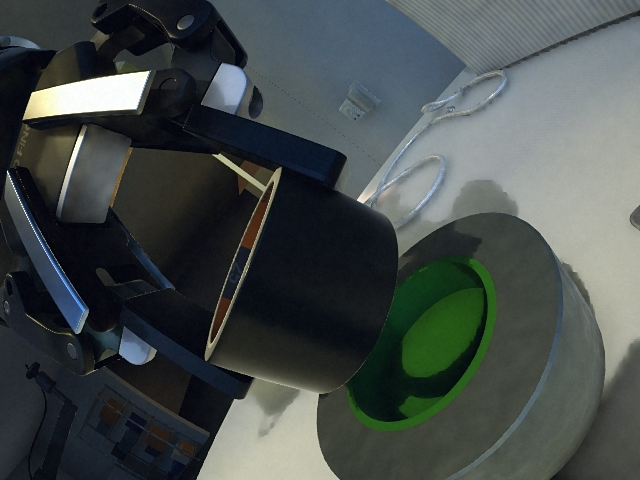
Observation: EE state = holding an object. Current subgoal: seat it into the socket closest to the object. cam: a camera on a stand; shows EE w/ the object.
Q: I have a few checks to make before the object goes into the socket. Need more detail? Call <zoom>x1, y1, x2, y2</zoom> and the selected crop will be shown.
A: <zoom>180, 90, 570, 480</zoom>
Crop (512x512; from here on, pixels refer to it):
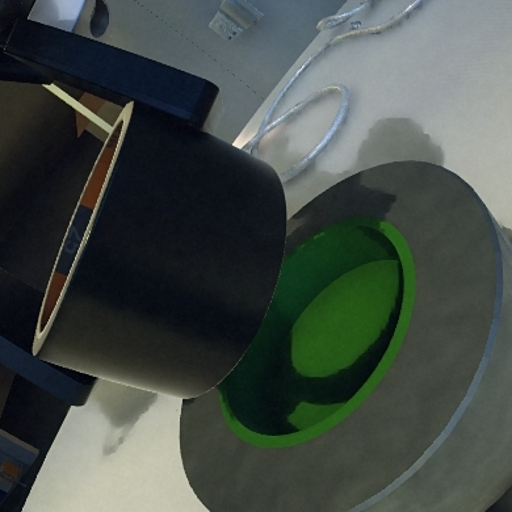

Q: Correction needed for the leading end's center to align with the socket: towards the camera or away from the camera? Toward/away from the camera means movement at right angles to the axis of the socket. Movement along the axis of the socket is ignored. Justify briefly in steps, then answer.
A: Leading end at (208, 275), socket at (303, 323)
Gap along the axis ≈ 25.8 mm
Pushed straight in, it lands at (303, 338)
Its miss has a component of 8.6 px towards the camera
Scale that way ≈ 2.68 px/mm
Offset = 8.6 / 2.68 = 3.2 mm
Answer: away

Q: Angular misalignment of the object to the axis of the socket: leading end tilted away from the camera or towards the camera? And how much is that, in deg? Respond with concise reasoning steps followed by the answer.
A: If it were straight, the object would be seen about 70° from end-on
It's seen about 66° from end-on
Its tail end leans 70 - 66 = 4° towards the camera, so its leading end points away from the camera
Answer: away, 4°

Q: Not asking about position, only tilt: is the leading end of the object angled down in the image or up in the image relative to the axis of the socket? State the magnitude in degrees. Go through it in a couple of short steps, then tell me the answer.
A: Leading end at (208, 275)
20 mm back along its center line: (106, 236)
If it were straight, that would be at (118, 211)
The difference has a component of 26.9 px down in the image
At about 5.81 px/mm, that's 26.9 / 5.81 = 4.6 mm
Its tail end leans asin(4.6 / 20) = 13° that way, so its leading end points up in the image
Answer: up, 13°
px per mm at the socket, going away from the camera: 2.6
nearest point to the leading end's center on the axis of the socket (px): (212, 259)
